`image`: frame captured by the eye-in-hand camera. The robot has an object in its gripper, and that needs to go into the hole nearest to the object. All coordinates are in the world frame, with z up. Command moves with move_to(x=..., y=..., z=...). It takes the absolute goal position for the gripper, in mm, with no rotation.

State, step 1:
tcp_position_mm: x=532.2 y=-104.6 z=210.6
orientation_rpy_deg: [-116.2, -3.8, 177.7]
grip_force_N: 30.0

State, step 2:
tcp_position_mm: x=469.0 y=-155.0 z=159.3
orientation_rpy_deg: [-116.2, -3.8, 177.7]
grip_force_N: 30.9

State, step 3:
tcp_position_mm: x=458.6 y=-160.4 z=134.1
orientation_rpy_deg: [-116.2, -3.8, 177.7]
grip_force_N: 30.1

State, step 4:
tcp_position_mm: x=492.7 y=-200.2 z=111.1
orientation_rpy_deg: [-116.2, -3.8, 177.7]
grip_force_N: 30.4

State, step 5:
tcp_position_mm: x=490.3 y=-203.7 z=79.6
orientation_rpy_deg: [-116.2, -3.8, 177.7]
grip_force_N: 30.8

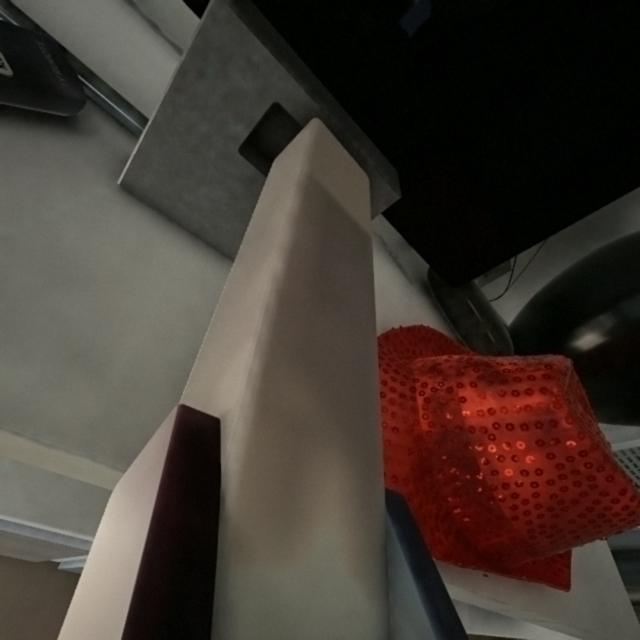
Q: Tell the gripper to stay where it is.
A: move_to(x=490.3, y=-203.7, z=79.6)

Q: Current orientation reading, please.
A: [-116.2, -3.8, 177.7]

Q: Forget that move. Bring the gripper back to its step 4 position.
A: move_to(x=492.7, y=-200.2, z=111.1)
